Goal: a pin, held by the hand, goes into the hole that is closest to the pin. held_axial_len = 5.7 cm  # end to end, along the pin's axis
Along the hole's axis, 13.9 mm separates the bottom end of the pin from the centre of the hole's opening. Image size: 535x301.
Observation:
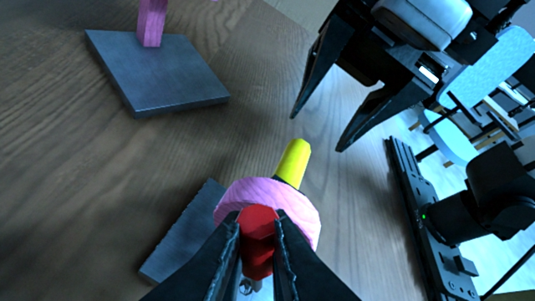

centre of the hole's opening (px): [246, 285]
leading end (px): [256, 290]
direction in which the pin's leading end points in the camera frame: [-0.04, 0.79, 0.61]
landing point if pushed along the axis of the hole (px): [245, 294]
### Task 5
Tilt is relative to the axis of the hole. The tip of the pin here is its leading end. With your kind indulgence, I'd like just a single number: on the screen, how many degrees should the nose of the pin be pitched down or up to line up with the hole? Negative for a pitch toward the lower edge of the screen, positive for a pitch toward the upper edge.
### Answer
+21°
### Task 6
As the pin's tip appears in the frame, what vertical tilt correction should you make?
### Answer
Tip tilted up
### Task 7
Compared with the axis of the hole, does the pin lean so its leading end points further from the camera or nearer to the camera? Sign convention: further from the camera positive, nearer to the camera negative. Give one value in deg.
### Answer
+19
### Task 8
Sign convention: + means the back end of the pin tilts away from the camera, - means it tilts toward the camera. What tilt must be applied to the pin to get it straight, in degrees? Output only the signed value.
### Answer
+19
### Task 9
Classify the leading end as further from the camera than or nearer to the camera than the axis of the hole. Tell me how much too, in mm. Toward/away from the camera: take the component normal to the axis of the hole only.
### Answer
1.9 mm nearer
